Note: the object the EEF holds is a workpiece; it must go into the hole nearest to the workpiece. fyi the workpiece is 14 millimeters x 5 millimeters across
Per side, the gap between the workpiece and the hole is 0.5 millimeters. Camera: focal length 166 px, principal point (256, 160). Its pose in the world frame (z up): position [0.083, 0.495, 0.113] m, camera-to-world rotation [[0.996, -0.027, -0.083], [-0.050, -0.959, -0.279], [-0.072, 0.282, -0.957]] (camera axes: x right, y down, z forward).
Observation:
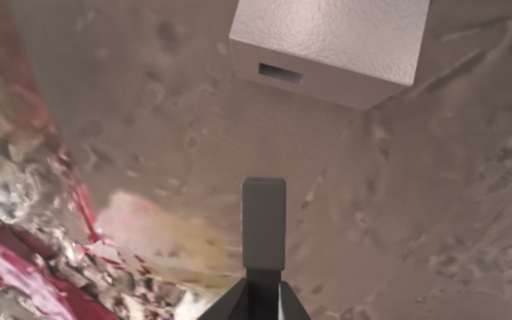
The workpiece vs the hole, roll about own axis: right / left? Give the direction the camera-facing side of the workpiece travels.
left
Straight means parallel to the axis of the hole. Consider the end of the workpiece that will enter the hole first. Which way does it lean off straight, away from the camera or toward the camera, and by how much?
Toward the camera, 12°
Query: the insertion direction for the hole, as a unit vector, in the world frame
[0.27, 0.89, -0.36]
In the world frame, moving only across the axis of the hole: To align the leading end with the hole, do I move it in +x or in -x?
-x
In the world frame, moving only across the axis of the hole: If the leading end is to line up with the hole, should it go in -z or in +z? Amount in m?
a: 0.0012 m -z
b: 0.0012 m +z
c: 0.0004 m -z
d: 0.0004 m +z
b
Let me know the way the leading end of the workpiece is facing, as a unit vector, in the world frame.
[0.04, 0.99, -0.17]
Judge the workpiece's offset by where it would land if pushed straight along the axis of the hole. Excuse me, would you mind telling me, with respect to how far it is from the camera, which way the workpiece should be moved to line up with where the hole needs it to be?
Nearer the camera
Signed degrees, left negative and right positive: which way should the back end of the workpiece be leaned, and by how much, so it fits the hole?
-14°
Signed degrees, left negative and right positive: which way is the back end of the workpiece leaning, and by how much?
+14°
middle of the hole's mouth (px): (280, 74)
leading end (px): (263, 178)
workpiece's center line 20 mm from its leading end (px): (263, 237)
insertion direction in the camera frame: [0.26, -0.96, 0.07]
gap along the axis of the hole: 0.0343 m
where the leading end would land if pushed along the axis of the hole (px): (289, 79)
